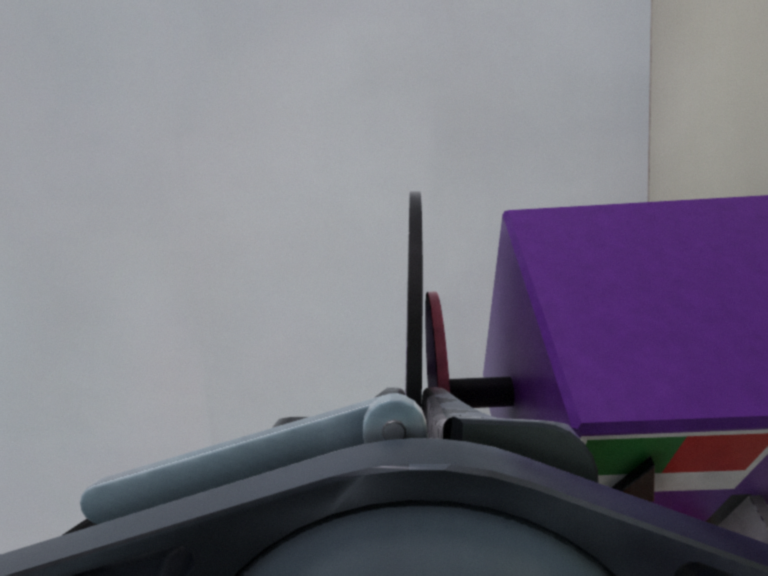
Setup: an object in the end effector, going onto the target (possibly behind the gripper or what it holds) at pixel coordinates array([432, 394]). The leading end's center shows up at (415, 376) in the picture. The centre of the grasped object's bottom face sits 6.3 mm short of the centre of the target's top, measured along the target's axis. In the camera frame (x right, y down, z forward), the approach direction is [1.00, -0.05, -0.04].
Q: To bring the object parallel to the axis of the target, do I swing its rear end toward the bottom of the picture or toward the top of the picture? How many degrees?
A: down, 4°
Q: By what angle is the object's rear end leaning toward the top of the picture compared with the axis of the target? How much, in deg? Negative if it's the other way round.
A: +4
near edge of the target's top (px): (438, 396)
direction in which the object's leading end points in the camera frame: [1.00, 0.02, -0.05]
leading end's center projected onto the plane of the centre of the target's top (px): (430, 375)
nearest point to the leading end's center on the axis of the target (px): (416, 395)
